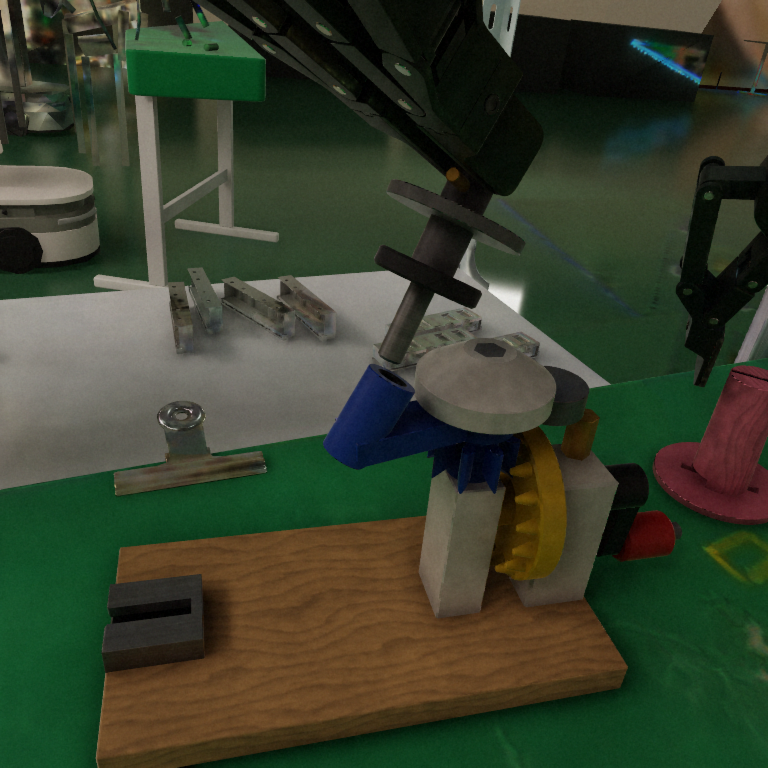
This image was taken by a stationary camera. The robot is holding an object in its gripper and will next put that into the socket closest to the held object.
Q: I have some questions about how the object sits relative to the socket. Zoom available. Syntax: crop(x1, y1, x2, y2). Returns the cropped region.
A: crop(270, 270, 440, 440)
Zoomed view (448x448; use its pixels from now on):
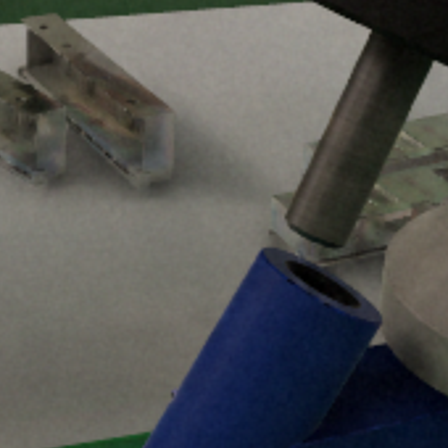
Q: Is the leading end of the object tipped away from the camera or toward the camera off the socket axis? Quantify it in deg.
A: 3.3° toward
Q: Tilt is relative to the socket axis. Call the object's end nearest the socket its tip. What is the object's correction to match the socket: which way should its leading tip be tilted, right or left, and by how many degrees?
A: Left, 4.5 degrees
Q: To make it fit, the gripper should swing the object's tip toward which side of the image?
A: Left
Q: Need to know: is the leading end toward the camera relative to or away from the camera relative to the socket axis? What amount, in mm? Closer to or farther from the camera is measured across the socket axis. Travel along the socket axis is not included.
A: 3 mm toward
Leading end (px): (312, 237)
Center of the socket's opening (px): (322, 285)
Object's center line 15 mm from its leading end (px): (367, 120)
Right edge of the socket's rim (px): (354, 303)
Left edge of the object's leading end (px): (281, 222)
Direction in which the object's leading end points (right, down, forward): [-0.42, 0.89, 0.18]
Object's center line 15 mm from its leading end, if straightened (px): (375, 126)
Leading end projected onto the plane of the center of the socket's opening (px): (291, 273)
